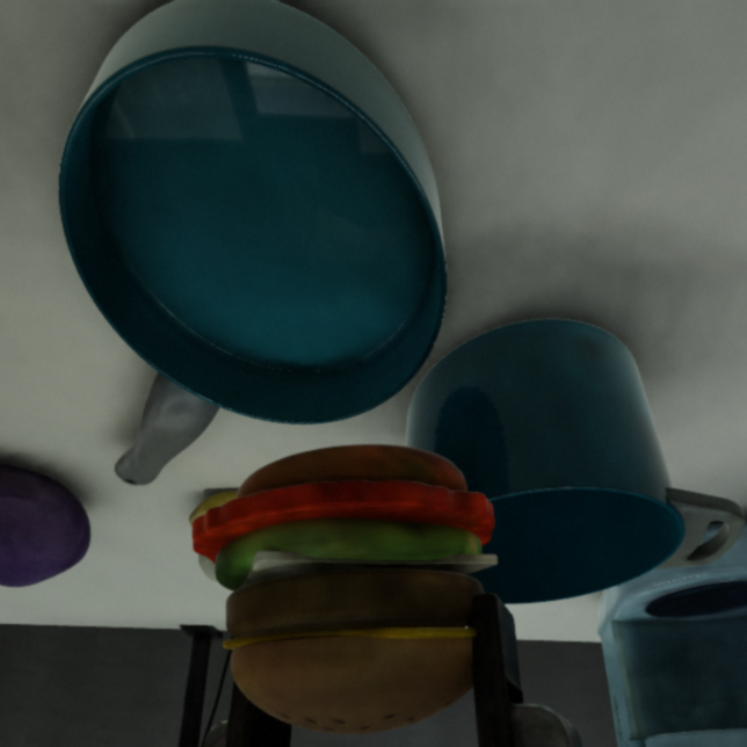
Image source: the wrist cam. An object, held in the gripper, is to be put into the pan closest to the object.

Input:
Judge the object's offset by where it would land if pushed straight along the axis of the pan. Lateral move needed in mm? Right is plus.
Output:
-29.6 mm
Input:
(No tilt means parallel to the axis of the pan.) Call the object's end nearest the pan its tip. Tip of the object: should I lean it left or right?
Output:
Right.
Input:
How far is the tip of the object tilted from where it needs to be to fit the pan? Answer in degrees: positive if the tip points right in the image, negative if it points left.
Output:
-7.1°
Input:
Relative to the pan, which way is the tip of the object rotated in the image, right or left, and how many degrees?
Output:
Left, 7.1 degrees
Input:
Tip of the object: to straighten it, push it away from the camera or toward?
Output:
Away
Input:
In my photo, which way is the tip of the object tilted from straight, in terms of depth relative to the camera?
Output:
Toward the camera
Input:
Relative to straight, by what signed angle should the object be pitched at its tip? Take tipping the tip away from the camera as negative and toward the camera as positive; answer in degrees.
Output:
-10.8°
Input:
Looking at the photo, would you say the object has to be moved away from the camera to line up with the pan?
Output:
No
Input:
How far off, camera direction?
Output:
1.1 mm too far from the camera.
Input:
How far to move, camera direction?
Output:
1.1 mm toward the camera.
